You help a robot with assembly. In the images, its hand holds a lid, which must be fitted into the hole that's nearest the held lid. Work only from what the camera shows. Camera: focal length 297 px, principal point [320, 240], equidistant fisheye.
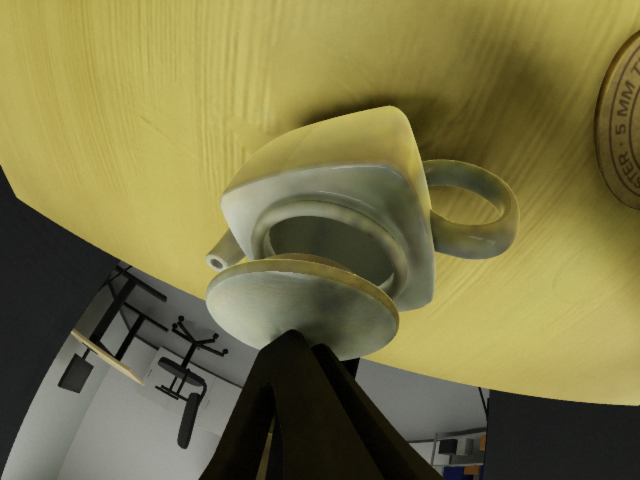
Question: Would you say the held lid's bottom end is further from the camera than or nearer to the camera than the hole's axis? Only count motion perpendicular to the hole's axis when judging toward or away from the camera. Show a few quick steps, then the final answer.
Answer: Leading end at [305, 291], hole at [324, 271]
Gap along the axis ≈ 3.7 mm
Pushed straight in, it lands at [309, 281]
Its miss has a component of 14.5 px further from the camera
Scale that way ≈ 1.91 px/mm
Offset = 14.5 / 1.91 = 7.6 mm
Answer: Further
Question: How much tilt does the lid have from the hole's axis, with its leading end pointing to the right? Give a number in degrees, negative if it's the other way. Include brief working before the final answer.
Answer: Leading end at [305, 291]
10 mm back along its center line: [300, 319]
If it were straight, that would be at [295, 318]
The difference has a component of 5.6 px to the right
At about 3.49 px/mm, that's 5.6 / 3.49 = 1.6 mm
Its back end leans asin(1.6 / 10) = 9° that way, so its leading end points to the left
Answer: -9
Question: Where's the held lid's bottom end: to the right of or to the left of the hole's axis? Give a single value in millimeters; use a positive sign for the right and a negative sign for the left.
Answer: -3.2
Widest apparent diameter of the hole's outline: 140 px
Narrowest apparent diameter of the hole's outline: 86 px
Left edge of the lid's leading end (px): [247, 277]
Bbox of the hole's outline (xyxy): [258, 217, 394, 310]
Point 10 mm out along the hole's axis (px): [314, 299]
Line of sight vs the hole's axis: 53°
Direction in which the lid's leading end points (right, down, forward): [0.11, -0.73, 0.67]
